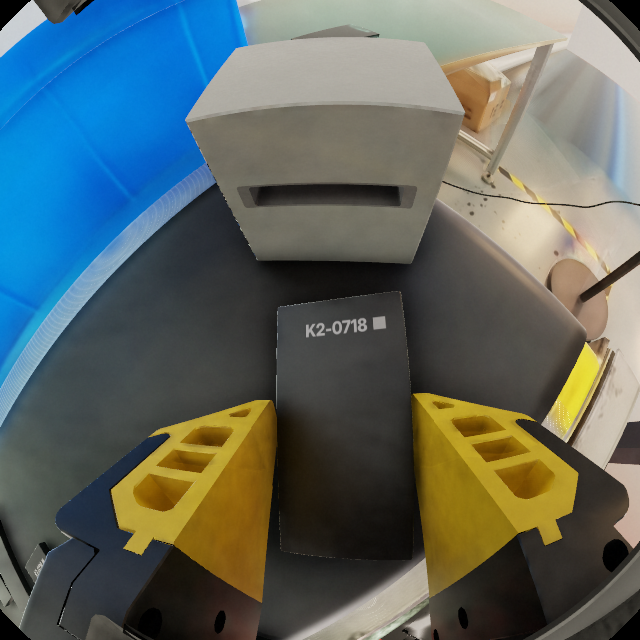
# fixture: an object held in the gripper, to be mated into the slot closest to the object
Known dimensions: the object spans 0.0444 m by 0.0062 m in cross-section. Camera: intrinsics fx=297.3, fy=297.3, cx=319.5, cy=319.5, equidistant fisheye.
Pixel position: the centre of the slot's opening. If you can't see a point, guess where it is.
[325, 194]
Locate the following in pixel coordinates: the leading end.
[338, 301]
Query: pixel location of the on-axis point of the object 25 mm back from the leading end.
[341, 372]
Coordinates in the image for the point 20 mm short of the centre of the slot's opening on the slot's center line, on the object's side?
[322, 248]
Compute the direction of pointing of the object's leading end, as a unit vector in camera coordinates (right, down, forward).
[-0.02, -0.95, 0.31]
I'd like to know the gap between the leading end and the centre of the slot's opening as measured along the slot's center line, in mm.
24.7 mm
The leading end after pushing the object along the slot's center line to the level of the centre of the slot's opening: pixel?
[340, 242]
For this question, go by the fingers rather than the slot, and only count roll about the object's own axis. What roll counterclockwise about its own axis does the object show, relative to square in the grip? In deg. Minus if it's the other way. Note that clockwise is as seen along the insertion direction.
13
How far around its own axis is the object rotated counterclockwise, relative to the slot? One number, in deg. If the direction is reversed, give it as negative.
13
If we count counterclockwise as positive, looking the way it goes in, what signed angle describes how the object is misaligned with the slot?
13°
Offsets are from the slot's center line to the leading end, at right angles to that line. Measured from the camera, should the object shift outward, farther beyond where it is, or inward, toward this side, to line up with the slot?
Inward
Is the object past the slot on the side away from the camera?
Yes
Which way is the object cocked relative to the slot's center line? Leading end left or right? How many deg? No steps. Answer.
left, 5°
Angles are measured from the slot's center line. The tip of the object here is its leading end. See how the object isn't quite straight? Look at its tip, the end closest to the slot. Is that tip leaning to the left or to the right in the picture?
Left
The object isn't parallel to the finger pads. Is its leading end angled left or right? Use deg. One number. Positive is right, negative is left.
0
